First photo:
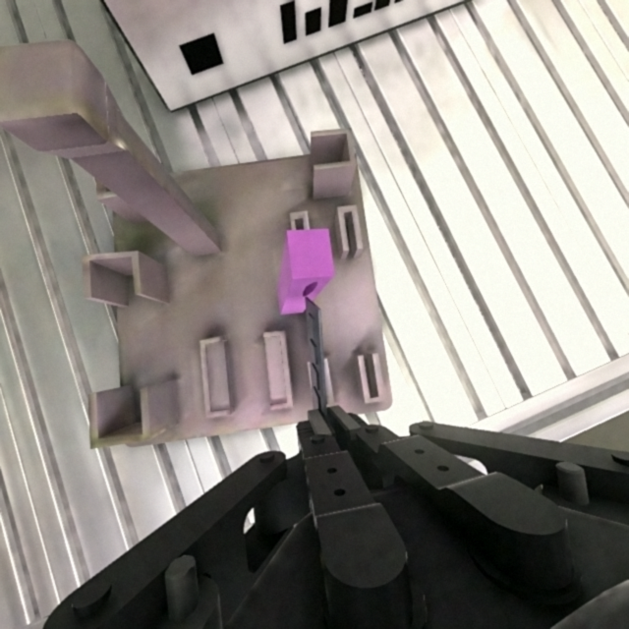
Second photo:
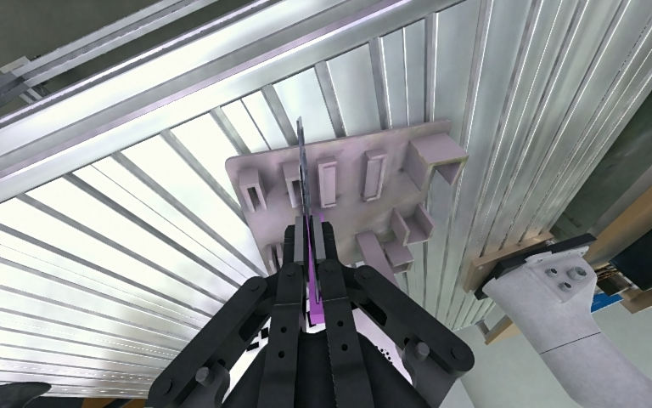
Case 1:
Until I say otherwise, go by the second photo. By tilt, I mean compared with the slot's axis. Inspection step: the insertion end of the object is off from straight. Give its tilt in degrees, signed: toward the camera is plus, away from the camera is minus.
22°

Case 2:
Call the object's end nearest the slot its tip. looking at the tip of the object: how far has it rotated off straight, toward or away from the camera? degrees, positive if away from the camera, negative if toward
-22°

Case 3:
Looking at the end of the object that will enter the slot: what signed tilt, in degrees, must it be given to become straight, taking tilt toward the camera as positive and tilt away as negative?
-22°

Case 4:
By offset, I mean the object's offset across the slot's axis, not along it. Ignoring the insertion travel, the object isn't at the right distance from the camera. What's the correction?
Move it farther from the camera.
